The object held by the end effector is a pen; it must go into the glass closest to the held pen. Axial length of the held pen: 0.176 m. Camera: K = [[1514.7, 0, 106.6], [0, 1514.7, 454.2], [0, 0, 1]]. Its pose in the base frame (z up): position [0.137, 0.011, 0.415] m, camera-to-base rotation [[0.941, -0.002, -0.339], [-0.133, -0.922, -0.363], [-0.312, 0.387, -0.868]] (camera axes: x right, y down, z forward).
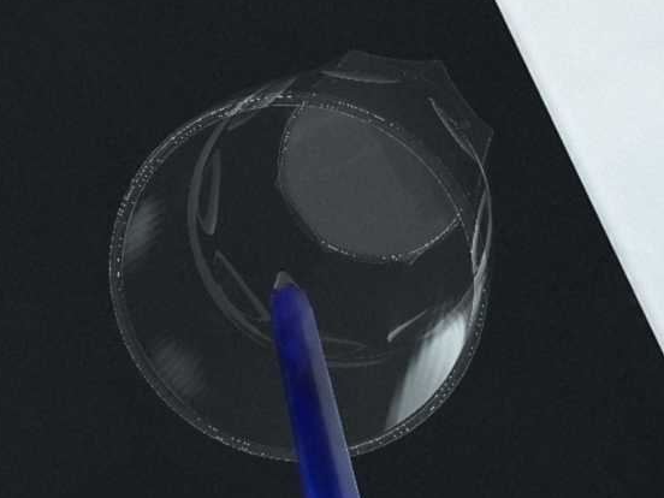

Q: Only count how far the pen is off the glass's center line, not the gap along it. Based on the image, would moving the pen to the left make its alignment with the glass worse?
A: Yes
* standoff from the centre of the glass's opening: 4 mm
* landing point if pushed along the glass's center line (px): (285, 262)
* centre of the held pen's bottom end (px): (280, 268)
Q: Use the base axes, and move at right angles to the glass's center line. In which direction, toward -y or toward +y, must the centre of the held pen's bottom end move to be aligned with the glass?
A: -y
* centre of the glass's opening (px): (290, 286)
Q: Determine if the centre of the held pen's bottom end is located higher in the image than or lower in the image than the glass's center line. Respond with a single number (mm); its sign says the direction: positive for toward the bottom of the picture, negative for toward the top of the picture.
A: -5
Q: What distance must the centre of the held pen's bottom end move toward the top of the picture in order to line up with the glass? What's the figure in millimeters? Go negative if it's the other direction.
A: -5
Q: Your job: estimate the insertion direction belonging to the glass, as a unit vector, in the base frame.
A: [0.00, 0.00, -1.00]
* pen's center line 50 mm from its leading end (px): (306, 382)
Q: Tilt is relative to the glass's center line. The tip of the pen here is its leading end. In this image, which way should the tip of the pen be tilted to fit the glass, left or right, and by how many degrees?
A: Right, 17 degrees
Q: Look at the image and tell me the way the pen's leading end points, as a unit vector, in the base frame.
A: [-0.28, 0.14, -0.95]
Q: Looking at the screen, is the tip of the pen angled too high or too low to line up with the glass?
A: Too high
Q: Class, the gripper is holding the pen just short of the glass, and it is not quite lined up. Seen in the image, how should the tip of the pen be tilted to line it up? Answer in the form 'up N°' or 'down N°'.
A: down 6°
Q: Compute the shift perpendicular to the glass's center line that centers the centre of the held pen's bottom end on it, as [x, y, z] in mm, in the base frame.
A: [0.6, -5.0, 0.0]
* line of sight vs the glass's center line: 21°
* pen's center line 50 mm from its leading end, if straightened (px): (218, 350)
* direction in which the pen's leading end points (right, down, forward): [0.01, -0.50, 0.87]
